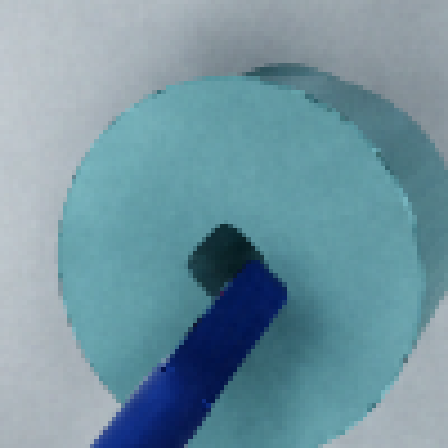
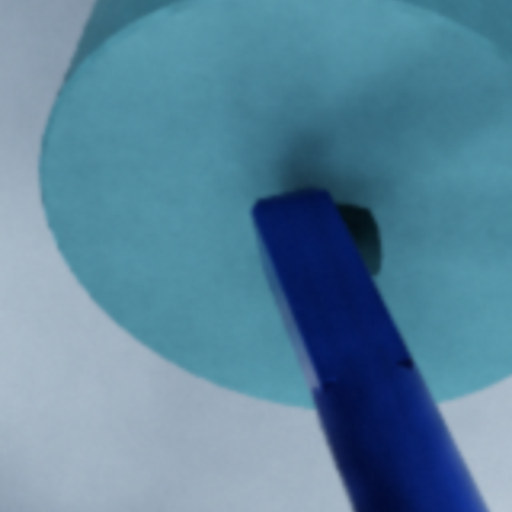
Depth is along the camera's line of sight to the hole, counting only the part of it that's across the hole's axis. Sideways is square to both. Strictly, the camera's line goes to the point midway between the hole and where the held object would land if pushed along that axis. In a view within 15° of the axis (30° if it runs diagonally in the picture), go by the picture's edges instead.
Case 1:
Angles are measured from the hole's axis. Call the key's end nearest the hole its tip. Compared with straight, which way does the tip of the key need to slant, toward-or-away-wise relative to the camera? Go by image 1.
Away from the camera
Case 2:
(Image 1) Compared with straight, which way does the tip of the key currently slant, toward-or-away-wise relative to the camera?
Toward the camera
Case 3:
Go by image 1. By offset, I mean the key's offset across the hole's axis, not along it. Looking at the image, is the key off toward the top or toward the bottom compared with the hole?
It's off toward the bottom of the image.
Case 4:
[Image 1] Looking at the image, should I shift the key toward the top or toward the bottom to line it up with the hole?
Shift it toward the top of the image.
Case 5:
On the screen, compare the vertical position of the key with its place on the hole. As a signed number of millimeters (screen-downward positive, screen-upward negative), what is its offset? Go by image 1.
+4.9 mm
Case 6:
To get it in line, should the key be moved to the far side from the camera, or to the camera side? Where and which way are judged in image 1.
To the far side from the camera, 4.4 mm.
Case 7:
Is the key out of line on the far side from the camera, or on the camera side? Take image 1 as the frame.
On the camera side, 4.4 mm.
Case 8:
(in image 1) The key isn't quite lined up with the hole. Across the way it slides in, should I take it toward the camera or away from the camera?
away
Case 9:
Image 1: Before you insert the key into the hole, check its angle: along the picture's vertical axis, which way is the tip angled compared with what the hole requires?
Up
